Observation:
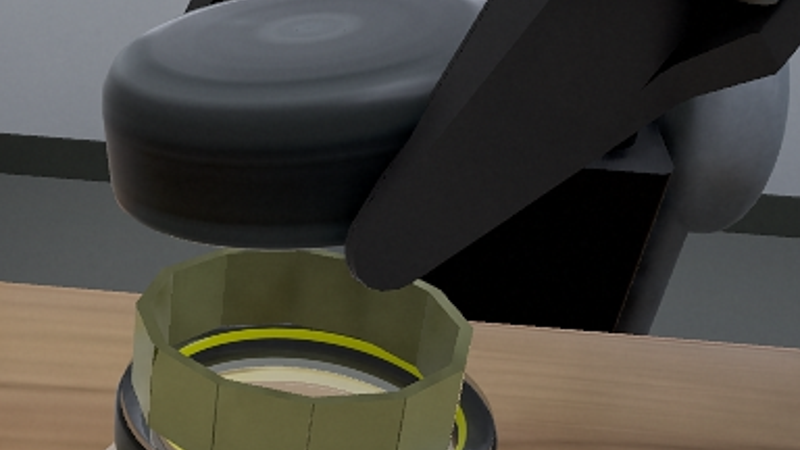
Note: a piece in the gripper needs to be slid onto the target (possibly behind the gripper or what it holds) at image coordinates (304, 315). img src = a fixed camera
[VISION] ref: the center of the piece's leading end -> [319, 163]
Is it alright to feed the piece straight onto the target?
Not yet. Swing the piece's back end 11° right, pivoting on its leading end. Then push it straight on.
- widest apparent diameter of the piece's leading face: 425 px
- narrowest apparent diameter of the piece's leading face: 155 px
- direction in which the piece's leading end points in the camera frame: [0.13, 0.86, 0.48]
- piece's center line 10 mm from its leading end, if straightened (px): [331, 62]
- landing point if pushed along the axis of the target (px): [300, 315]
